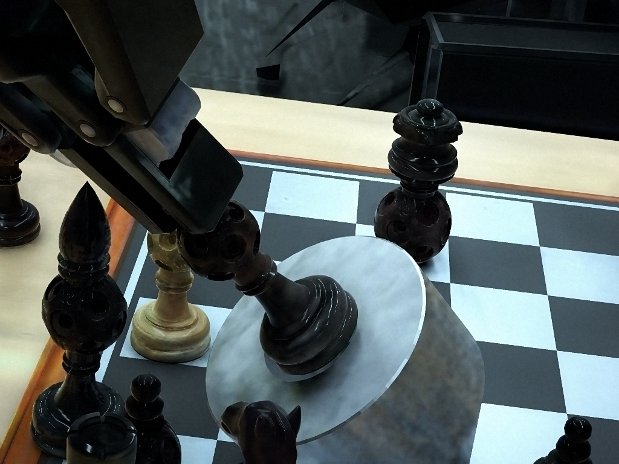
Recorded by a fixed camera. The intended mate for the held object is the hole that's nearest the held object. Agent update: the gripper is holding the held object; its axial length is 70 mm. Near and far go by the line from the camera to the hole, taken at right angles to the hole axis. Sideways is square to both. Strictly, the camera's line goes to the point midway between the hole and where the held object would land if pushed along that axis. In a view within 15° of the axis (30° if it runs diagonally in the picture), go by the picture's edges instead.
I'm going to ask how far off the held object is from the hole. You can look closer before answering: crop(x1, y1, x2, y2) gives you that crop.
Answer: crop(140, 184, 420, 464)
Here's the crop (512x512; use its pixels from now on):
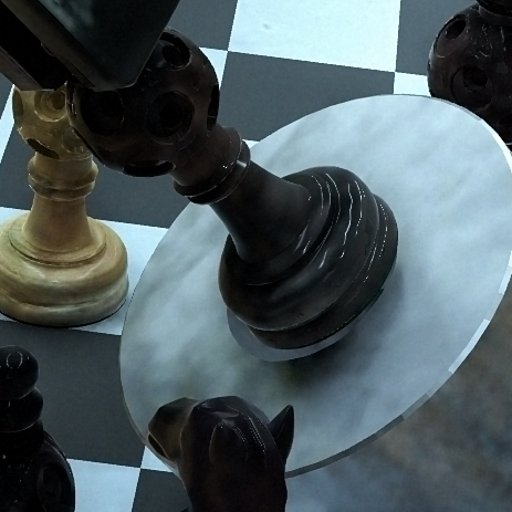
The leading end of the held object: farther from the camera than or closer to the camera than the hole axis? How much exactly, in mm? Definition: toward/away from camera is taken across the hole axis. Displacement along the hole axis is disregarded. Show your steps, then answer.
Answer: Leading end at [324, 273], hole at [311, 277]
Gap along the axis ≈ 5.3 mm
Pushed straight in, it lands at [341, 293]
Its miss has a component of 32.1 px closer to the camera
Scale that way ≈ 4.22 px/mm
Offset = 32.1 / 4.22 = 7.6 mm
Answer: Closer, 7.6 mm
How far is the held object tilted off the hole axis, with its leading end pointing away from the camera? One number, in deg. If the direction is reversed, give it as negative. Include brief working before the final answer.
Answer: Leading end at [324, 273]
30 mm back along its center line: [205, 158]
If it were straight, that would be at [220, 158]
The difference has a component of 11.0 px farther from the camera
At about 4.11 px/mm, that's 11.0 / 4.11 = 2.7 mm
Its back end leans asin(2.7 / 30) = 5° that way, so its leading end points closer to the camera
Answer: -5
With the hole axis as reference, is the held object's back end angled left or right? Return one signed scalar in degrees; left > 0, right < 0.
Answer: +3
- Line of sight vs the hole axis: 49°
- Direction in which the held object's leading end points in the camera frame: [0.59, 0.61, 0.54]
